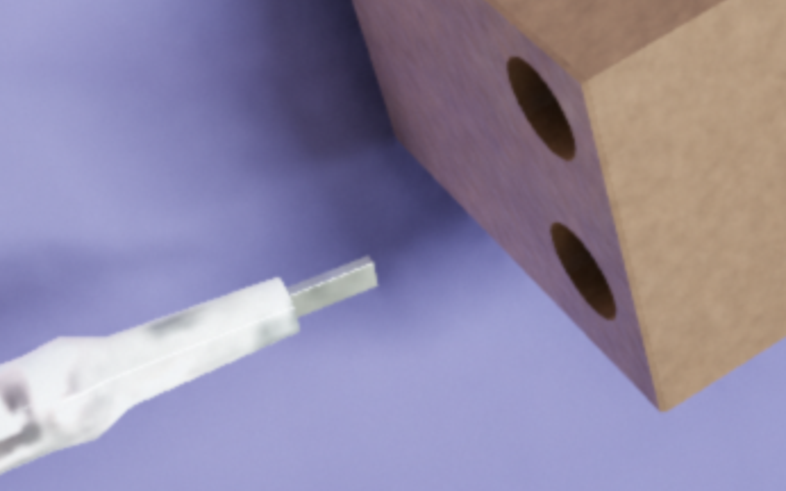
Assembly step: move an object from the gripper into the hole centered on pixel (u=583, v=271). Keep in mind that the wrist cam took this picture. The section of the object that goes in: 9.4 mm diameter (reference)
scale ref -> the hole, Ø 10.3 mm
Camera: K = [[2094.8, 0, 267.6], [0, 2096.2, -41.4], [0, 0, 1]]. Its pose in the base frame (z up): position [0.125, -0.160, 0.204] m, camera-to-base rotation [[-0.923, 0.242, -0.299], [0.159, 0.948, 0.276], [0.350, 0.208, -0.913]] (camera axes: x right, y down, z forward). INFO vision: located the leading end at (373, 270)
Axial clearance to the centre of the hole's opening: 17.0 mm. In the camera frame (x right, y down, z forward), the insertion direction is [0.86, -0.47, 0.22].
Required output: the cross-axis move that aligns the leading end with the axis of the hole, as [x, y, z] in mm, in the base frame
[-2.1, 8.4, 4.5]
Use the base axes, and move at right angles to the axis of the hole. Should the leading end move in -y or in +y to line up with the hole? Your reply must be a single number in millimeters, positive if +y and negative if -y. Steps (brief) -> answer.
Move down in the image ≈ 9.7 mm, along [-0.21, 0.83, 0.51]
Move away from the camera ≈ 0.6 mm, along [-0.13, 0.50, -0.86]
y: 9.7 × 0.83 + 0.6 × 0.5 = 8.4 mm
=> 8.4
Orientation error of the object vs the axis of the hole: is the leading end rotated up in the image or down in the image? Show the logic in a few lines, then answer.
Leading end at (373, 270)
30 mm back along its center line: (62, 394)
If it were straight, that would be at (83, 441)
The difference has a component of 51.9 px up in the image
At about 11.51 px/mm, that's 51.9 / 11.51 = 4.5 mm
Its back end leans asin(4.5 / 30) = 9° that way, so its leading end points down in the image
=> down
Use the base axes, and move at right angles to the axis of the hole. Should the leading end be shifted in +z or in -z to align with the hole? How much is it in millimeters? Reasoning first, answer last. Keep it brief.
Move down in the image ≈ 9.7 mm, along [-0.21, 0.83, 0.51]
Move away from the camera ≈ 0.6 mm, along [-0.13, 0.50, -0.86]
z: 9.7 × 0.51 + 0.6 × -0.86 = 4.4 mm
=> +z, 4.4 mm
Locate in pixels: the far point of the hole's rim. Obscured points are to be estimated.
(569, 277)
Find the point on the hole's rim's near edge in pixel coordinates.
(597, 264)
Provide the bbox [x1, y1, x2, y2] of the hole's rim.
[550, 222, 616, 320]
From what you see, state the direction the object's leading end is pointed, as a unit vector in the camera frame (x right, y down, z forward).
[0.92, -0.33, 0.19]
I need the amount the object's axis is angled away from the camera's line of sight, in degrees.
79 degrees
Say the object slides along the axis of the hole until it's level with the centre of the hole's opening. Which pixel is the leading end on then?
(528, 178)
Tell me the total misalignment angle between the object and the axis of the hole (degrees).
9 degrees
